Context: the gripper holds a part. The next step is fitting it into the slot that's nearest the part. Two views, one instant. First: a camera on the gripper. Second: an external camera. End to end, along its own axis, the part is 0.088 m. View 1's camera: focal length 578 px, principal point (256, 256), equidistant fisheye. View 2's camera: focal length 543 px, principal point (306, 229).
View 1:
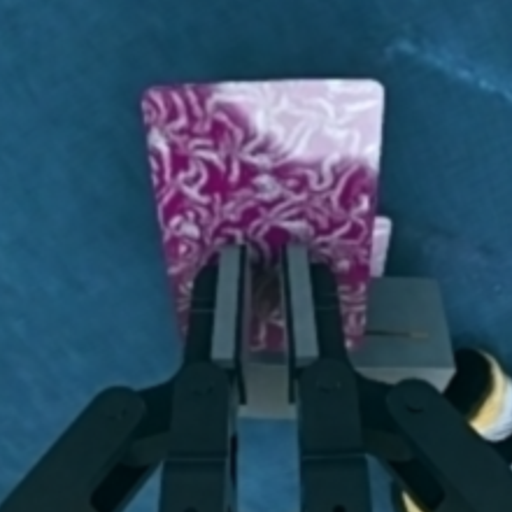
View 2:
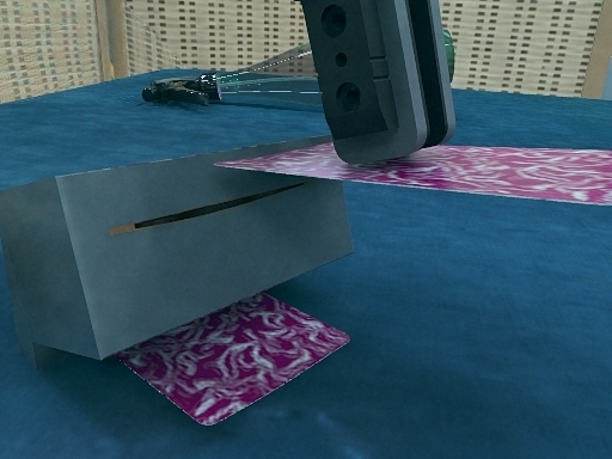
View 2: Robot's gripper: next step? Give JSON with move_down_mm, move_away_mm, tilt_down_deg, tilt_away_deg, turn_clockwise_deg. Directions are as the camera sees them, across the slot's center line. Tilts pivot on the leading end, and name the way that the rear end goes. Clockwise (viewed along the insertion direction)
{"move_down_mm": 11.8, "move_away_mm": -18.3, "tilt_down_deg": -11, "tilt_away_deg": -5, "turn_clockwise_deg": 0}
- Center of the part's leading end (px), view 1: (271, 351)
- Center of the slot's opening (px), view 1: (327, 331)
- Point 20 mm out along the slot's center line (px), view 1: (336, 294)
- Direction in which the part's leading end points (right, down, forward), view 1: [0.04, 0.80, 0.60]
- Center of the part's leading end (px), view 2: (282, 152)
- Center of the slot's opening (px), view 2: (231, 204)
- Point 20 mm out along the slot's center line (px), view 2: (284, 198)
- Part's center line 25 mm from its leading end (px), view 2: (357, 157)
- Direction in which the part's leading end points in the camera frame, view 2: [-0.80, -0.13, 0.58]
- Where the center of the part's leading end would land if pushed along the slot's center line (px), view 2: (273, 153)
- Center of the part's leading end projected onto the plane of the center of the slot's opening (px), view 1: (270, 357)
